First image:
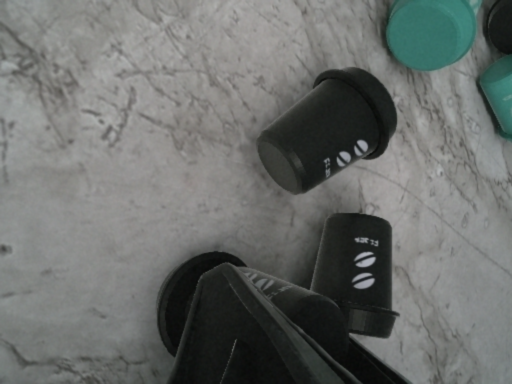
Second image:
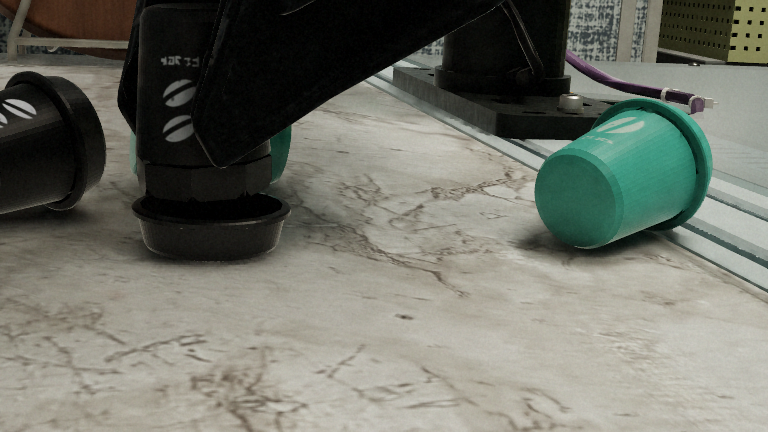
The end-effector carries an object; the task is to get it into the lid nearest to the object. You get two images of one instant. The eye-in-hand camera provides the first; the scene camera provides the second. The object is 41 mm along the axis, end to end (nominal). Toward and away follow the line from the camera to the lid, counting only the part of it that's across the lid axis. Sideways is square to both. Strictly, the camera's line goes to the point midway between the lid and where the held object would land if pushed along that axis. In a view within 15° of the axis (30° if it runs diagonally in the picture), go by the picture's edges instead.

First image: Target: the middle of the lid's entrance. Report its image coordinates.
(212, 309)
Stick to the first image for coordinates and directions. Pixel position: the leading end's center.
(226, 313)
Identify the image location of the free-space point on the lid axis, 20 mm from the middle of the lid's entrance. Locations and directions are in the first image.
(248, 327)
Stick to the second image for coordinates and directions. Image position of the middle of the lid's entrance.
(212, 203)
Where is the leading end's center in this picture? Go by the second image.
(204, 185)
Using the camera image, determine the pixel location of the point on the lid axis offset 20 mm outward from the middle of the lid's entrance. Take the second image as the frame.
(213, 118)
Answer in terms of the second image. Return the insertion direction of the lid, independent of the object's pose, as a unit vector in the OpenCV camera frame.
[-0.05, 0.97, 0.23]
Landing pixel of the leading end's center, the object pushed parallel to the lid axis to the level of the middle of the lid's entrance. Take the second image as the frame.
(204, 201)
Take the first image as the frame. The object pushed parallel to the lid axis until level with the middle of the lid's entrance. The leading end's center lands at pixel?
(219, 310)
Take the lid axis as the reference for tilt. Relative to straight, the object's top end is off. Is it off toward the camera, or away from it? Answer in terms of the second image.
toward
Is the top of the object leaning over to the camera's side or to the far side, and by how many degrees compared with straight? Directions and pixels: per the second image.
To the camera's side, 2 degrees.
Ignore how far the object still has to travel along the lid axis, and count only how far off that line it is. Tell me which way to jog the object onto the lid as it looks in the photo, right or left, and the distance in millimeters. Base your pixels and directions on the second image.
Right, 2 millimeters
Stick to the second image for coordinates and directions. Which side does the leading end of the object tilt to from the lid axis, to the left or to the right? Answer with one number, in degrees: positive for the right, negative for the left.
3
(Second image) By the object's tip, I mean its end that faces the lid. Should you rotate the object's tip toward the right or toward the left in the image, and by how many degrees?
Toward the left, 3°
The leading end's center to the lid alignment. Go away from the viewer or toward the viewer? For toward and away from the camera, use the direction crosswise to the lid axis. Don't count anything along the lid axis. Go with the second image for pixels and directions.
Toward
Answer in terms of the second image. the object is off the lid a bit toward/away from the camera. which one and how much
away, 2 mm
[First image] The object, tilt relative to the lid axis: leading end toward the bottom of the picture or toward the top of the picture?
Down
